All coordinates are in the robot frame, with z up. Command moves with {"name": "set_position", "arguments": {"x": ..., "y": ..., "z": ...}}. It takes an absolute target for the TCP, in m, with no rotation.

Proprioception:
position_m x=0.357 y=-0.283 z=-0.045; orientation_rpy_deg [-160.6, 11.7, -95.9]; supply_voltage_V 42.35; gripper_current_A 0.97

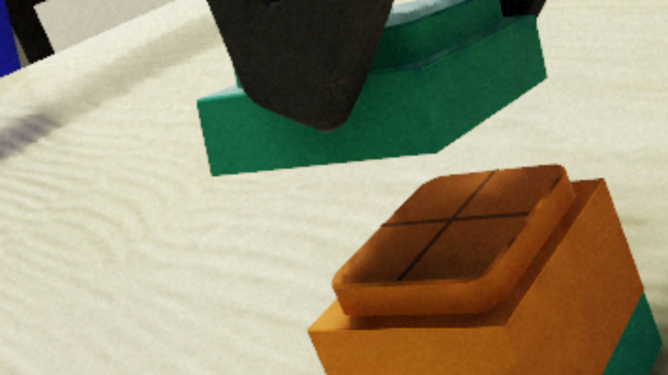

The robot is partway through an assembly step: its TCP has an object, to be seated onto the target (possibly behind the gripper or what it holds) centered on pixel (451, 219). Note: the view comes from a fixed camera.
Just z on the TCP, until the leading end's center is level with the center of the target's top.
{"name": "set_position", "arguments": {"x": 0.357, "y": -0.283, "z": -0.062}}
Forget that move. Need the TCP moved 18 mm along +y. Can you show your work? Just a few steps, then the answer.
Now at x=0.357 y=-0.283 z=-0.045
Move by x=0.000 y=0.018 z=0.000
x: 0.357 + 0.000 = 0.357
y: -0.283 + 0.018 = -0.265
z: -0.045 + 0.000 = -0.045
So: {"name": "set_position", "arguments": {"x": 0.357, "y": -0.265, "z": -0.045}}
